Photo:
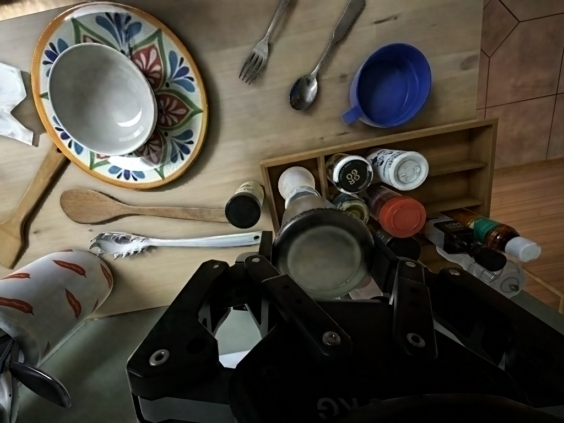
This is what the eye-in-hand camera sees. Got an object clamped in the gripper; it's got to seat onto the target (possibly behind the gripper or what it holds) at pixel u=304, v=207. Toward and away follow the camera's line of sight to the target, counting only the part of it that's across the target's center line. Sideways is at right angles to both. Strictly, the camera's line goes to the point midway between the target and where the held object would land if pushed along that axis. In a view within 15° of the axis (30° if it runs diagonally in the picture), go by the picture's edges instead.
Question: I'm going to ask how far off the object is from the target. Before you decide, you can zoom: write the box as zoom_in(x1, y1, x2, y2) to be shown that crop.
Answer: zoom_in(230, 130, 390, 290)
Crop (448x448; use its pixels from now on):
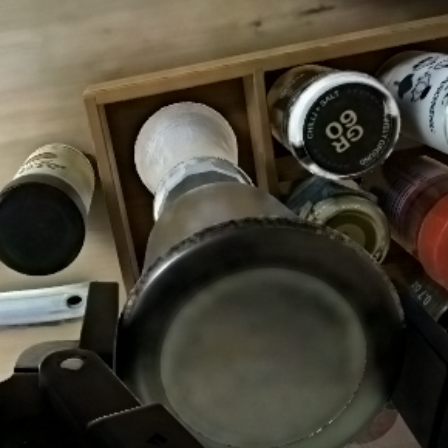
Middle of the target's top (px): (208,216)
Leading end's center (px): (223,256)
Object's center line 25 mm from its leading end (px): (236,290)
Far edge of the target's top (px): (224,261)
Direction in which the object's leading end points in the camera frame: [-0.02, -0.32, 0.95]
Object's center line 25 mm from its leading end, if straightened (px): (235,288)
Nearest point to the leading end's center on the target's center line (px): (235,290)
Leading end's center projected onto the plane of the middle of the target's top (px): (199,191)
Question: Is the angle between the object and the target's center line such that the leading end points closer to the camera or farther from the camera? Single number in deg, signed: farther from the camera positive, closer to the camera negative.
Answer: -1
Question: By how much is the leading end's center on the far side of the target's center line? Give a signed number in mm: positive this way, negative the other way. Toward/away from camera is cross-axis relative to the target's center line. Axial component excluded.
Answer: -11.9
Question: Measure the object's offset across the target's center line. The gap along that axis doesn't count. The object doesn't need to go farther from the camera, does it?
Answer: Yes, it does.
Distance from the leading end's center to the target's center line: 11.9 mm
